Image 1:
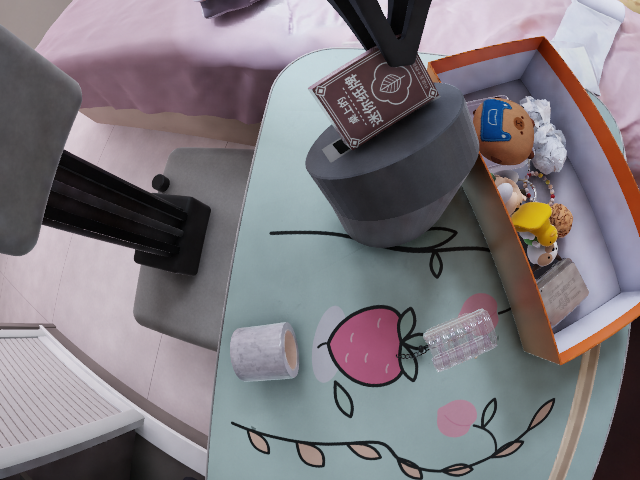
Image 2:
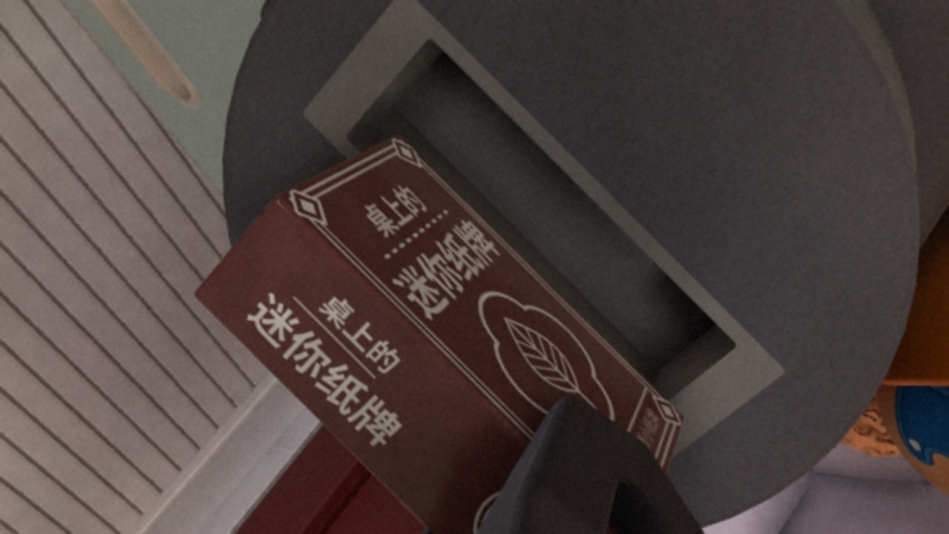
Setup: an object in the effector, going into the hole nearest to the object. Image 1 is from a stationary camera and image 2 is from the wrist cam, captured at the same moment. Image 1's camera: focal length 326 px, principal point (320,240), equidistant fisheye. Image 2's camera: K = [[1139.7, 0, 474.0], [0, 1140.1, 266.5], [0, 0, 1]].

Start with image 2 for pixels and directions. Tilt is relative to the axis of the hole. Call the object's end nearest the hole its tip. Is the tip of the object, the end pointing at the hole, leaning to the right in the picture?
No

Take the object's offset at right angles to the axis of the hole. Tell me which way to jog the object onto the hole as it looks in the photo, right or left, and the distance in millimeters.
Right, 5 millimeters

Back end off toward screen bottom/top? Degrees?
Toward screen top, 4°

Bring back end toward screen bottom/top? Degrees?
Toward screen bottom, 4°

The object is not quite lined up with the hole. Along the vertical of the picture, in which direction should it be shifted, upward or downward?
Upward
